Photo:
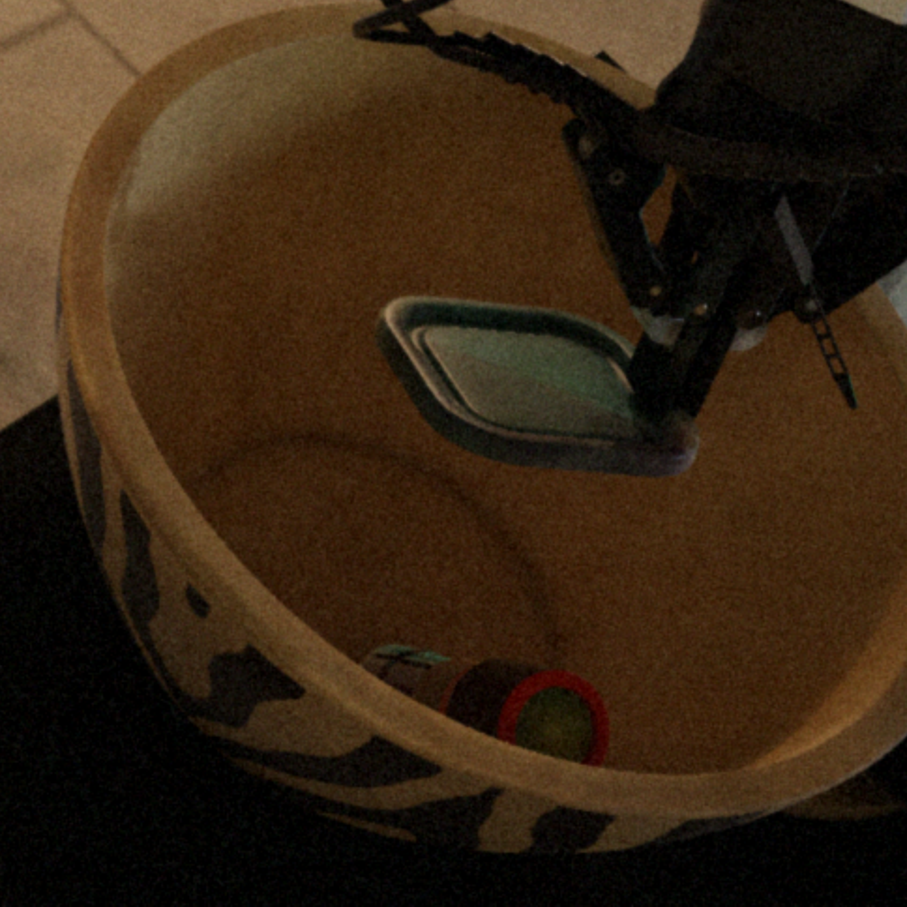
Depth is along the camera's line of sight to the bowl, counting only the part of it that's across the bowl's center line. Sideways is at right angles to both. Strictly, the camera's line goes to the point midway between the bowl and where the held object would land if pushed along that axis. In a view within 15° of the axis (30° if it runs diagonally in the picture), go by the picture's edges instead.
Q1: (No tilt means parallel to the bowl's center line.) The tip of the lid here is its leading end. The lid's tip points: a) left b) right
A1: b
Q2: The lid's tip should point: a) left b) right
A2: a
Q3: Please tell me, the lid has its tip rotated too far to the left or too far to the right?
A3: Too far to the right.
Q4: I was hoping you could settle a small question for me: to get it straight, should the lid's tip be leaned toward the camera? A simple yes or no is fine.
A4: No
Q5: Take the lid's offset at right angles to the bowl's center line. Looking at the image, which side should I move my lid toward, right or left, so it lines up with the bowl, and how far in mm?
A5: Left, 3.1 mm
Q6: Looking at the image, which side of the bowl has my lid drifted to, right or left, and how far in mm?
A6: Right, 3.1 mm
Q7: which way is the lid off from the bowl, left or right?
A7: right
